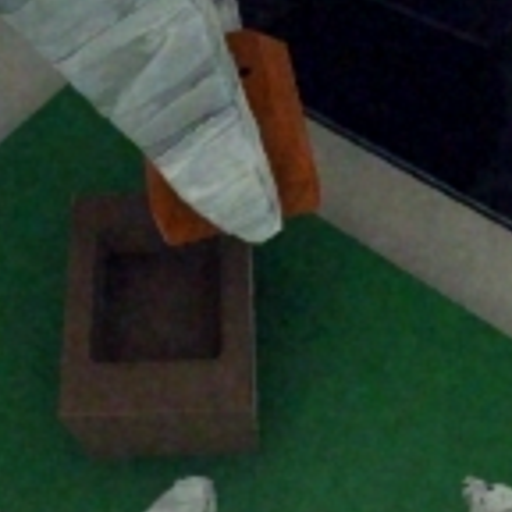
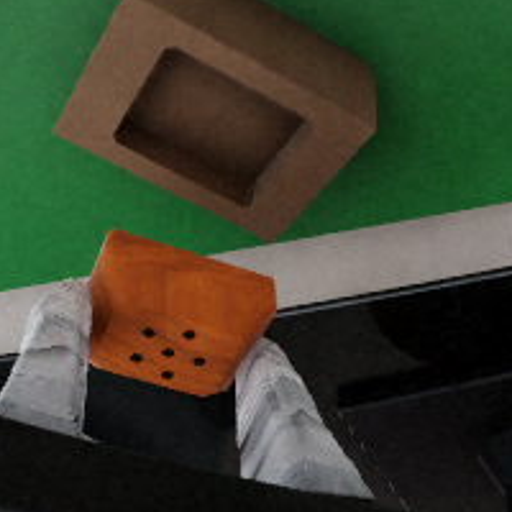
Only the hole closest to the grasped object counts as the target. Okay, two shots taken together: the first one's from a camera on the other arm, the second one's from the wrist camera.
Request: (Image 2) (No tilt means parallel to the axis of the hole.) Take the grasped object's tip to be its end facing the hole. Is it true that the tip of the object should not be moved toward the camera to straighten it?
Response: No
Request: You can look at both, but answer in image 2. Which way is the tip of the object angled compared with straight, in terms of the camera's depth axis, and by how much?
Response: Away from the camera, 8°
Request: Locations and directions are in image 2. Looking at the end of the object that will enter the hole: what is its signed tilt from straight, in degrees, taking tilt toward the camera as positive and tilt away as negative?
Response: -8°
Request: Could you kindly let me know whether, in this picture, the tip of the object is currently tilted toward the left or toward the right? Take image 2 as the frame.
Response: The tip is tilted toward the left.
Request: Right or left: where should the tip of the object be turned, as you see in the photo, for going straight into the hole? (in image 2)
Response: right
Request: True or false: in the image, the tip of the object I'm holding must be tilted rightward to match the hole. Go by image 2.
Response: True
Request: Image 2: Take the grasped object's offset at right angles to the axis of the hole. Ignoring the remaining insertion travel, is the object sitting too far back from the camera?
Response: Yes.
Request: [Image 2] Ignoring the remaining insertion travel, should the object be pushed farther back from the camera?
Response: No.
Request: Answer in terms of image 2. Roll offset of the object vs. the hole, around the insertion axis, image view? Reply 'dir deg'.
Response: ccw 7
